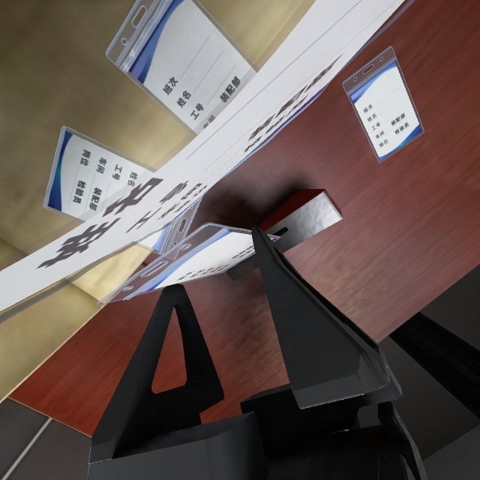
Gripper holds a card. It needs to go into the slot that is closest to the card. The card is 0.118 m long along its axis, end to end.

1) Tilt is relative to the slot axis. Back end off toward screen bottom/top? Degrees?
Toward screen top, 18.5°
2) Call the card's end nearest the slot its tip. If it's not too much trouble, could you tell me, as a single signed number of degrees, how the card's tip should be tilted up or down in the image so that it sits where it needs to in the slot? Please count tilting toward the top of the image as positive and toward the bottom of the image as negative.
+18.5°
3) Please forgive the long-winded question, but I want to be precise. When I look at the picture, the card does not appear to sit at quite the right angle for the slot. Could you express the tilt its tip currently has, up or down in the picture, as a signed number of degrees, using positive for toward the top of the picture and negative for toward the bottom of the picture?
-18.5°
